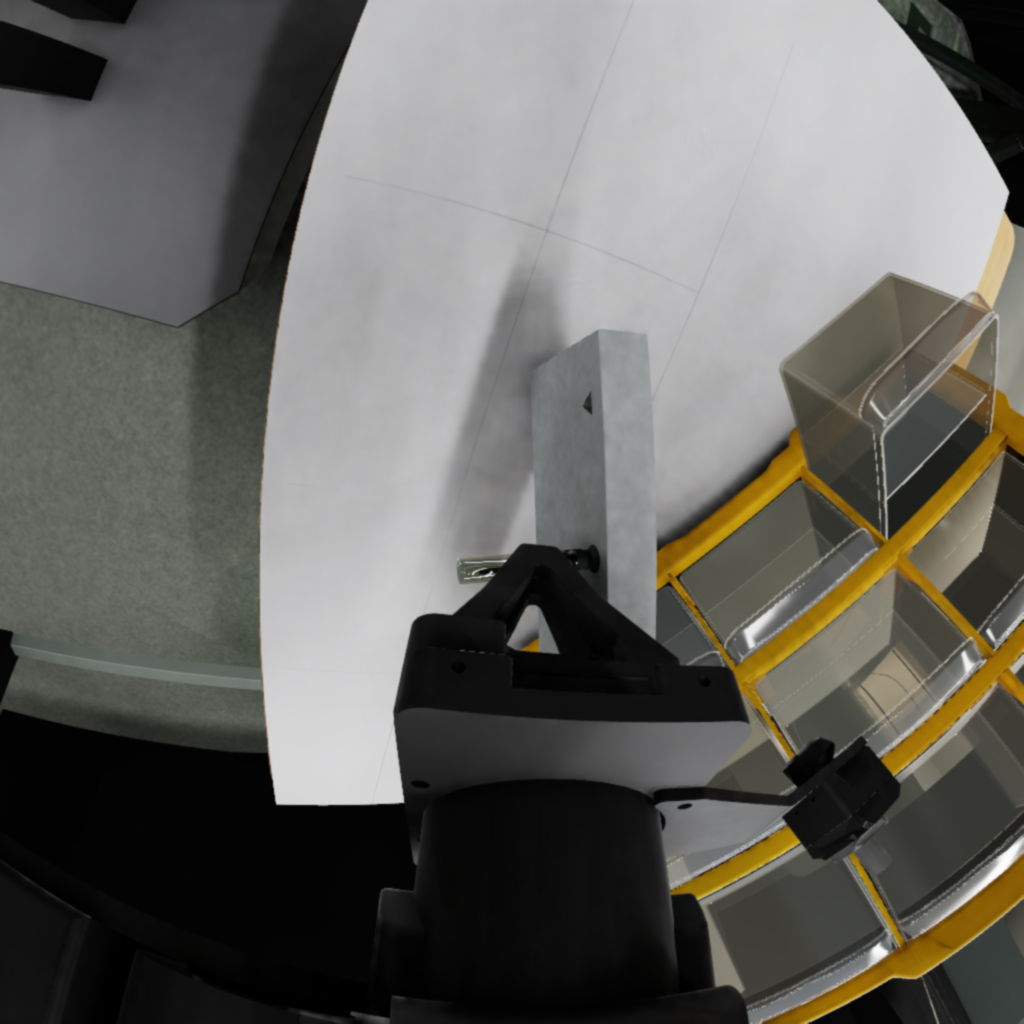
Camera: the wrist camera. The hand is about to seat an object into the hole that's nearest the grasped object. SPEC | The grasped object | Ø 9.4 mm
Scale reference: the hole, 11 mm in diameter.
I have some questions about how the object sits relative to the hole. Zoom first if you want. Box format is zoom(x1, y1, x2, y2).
zoom(560, 500, 660, 600)
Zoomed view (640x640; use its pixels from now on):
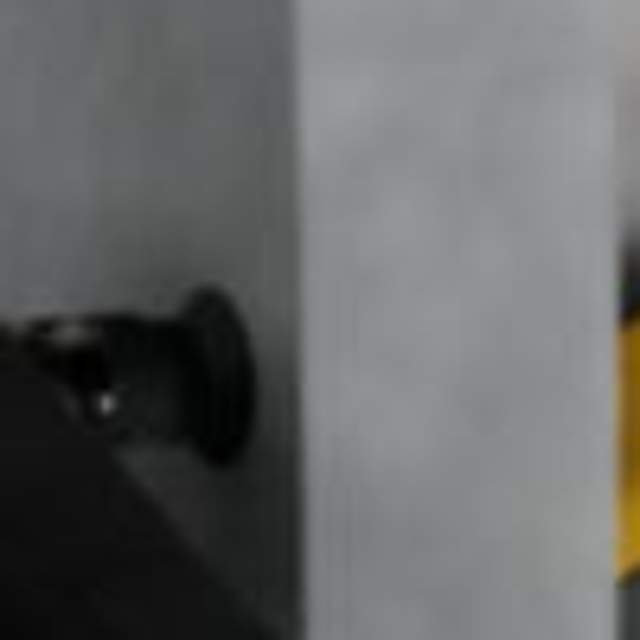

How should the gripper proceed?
Move the object 2 mm towards the camera. Then guide it straight in.
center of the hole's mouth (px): (214, 377)
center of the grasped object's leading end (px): (188, 381)
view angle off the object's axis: 66°
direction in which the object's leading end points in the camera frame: [0.96, -0.06, 0.27]

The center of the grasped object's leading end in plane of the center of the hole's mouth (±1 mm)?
yes
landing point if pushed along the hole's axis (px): (196, 380)
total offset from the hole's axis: 2 mm
